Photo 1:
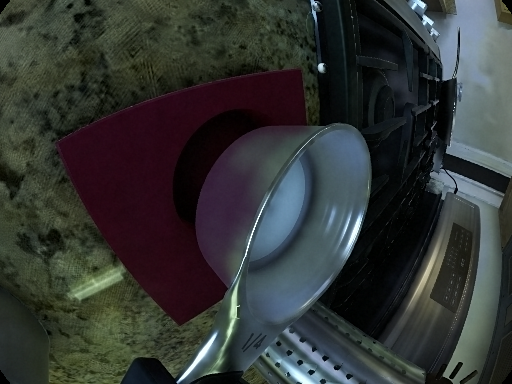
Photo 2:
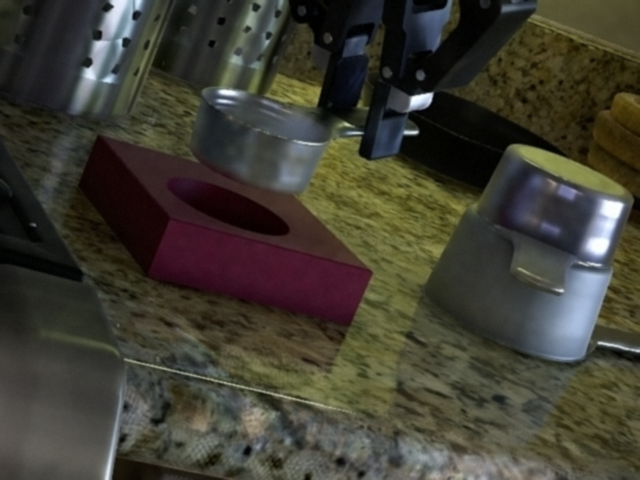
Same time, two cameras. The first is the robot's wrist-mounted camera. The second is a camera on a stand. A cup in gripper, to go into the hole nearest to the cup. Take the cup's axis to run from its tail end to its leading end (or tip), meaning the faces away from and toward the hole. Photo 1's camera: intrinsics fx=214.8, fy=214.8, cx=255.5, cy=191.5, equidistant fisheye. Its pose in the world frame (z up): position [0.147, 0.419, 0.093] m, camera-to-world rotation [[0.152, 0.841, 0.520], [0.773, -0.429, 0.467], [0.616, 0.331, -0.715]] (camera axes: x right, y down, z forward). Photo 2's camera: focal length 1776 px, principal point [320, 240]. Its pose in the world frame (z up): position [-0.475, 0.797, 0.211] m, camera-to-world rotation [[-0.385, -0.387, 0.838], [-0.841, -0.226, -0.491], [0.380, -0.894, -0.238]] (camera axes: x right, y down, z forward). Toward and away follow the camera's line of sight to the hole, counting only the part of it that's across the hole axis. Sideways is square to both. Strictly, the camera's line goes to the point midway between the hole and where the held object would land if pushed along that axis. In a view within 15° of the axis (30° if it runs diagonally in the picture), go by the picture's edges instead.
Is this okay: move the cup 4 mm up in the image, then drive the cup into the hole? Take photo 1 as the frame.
No. Tilt the cup's tail end 4° down in the image, pivoting on its leading end. Then make that move, and push it straight in.
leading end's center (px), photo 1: [265, 206]
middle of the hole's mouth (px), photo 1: [241, 181]
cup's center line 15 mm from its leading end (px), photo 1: [299, 222]
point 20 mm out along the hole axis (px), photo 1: [275, 198]
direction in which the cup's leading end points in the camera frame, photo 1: [-0.65, -0.28, 0.70]
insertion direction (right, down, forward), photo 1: [-0.62, -0.33, 0.72]
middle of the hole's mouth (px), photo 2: [228, 206]
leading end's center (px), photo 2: [247, 169]
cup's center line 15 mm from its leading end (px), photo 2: [258, 137]
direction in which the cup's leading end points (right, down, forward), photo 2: [-0.34, 0.89, 0.29]
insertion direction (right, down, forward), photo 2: [-0.38, 0.89, 0.24]
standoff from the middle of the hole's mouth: 18 mm
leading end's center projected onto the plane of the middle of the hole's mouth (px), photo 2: [232, 205]
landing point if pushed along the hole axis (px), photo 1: [236, 189]
